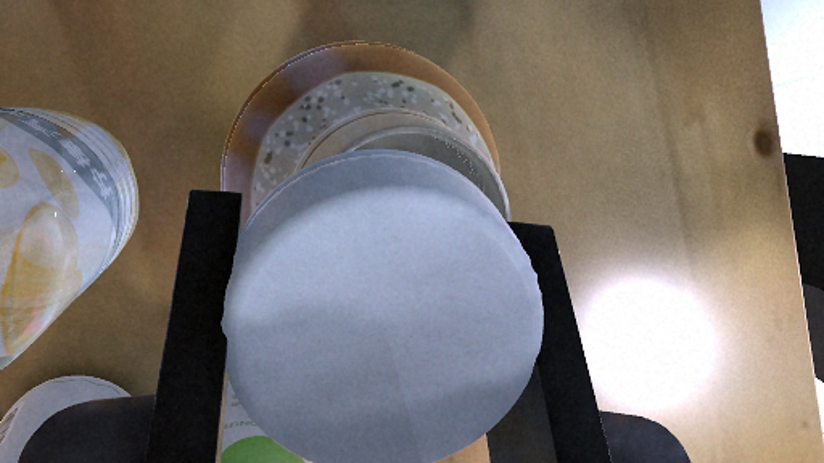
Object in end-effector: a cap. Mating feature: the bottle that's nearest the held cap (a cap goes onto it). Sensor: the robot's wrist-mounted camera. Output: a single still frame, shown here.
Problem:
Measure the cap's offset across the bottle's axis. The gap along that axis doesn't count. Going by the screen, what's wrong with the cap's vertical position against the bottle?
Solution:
It's low

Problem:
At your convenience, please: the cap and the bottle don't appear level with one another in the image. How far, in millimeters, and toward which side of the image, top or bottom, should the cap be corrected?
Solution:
Toward the top, 5.9 mm

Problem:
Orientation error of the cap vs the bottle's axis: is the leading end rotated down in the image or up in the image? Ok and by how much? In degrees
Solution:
10° up

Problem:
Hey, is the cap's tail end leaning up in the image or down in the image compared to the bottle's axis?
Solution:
Down

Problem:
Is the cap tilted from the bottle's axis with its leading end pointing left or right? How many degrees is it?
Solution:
1° right

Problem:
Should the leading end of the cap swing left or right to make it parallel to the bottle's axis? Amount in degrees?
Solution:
1° left
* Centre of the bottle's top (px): (408, 230)
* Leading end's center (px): (375, 287)
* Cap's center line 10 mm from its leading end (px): (383, 320)
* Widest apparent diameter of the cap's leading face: 286 px
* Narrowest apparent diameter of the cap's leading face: 258 px
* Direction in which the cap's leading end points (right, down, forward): [-0.15, -0.35, 0.93]

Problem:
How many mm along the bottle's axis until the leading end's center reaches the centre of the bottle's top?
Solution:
Can't tell exactly when looking along the axis: roughly 8 to 20 mm. A look from the side would settle it.
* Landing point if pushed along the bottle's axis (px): (366, 270)
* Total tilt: 10°
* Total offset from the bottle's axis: 8.7 mm
